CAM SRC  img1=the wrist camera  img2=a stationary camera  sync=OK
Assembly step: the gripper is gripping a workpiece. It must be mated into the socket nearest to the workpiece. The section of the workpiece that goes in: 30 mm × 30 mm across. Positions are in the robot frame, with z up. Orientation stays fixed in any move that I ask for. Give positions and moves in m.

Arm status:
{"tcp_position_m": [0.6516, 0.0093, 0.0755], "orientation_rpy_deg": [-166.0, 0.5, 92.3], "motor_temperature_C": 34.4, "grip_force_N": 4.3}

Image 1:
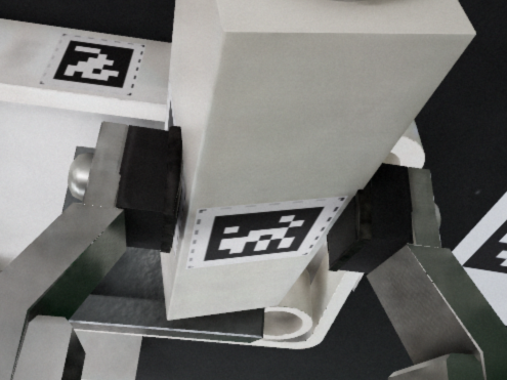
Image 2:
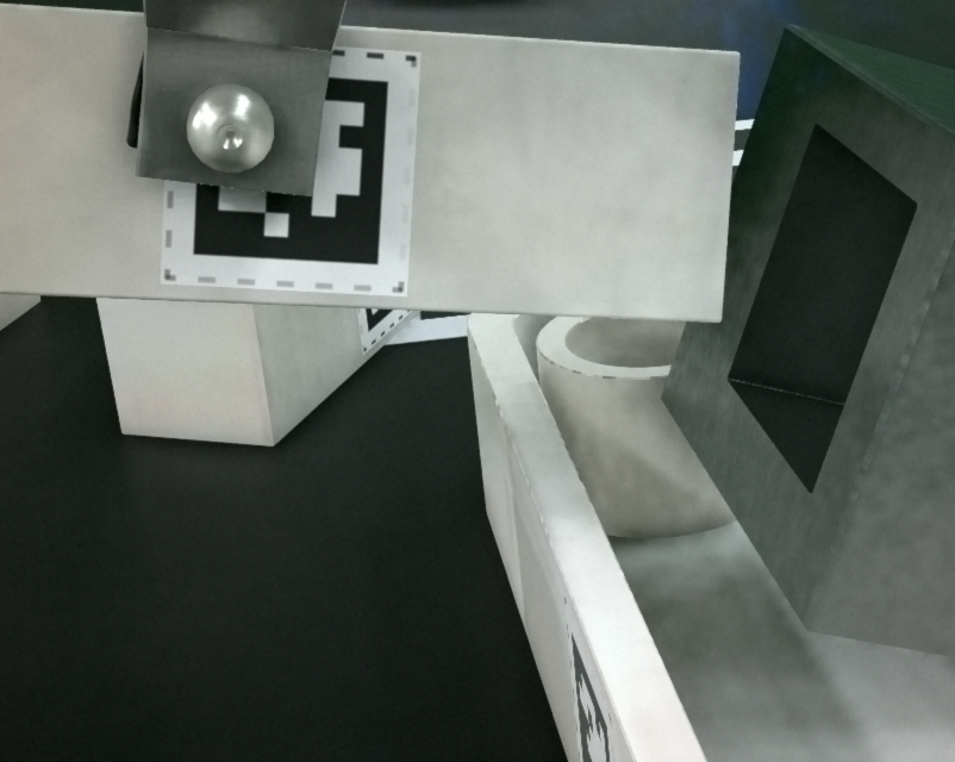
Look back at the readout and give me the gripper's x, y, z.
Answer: [0.6516, 0.0093, 0.0755]
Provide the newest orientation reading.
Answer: [-166.0, 0.5, 92.3]
